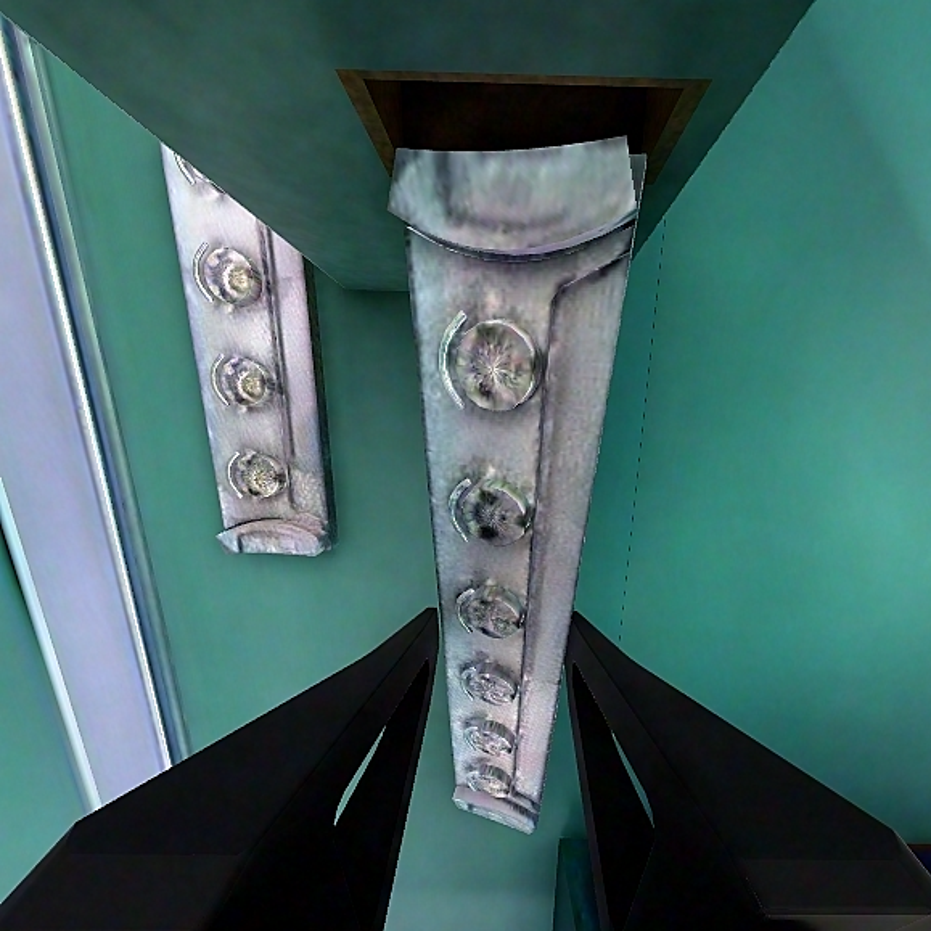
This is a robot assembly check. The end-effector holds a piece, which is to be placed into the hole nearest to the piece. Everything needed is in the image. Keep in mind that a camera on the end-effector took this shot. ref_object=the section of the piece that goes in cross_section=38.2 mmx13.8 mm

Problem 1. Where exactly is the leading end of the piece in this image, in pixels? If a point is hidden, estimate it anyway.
(516, 158)
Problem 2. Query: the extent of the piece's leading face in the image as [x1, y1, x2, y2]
[395, 135, 646, 175]
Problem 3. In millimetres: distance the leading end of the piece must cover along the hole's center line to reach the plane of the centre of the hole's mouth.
5 mm
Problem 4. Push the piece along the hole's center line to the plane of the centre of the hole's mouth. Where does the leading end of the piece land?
(517, 118)
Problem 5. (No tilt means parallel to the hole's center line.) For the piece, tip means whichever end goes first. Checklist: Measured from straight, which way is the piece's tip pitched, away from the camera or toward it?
The tip is pitched 17° toward the camera.
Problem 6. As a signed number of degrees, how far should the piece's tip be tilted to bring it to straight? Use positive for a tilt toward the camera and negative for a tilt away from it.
-17°
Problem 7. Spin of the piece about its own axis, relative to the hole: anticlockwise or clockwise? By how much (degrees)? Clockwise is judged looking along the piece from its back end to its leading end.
Anticlockwise, 15°
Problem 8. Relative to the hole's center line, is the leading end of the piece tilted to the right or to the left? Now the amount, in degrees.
0°
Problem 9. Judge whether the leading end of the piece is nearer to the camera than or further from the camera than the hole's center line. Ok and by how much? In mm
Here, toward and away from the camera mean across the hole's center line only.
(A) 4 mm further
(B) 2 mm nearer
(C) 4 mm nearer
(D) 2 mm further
C
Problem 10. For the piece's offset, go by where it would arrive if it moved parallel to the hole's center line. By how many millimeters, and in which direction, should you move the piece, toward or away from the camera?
4 mm away from the camera
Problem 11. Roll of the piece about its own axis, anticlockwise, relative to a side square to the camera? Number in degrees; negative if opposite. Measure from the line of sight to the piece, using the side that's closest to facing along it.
16
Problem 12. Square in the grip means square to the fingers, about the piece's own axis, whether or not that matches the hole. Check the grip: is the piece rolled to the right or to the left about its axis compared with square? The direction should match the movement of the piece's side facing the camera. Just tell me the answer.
Left
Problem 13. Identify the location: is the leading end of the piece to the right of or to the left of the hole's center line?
Left
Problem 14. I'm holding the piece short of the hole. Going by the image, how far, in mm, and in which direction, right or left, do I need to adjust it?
1 mm, right
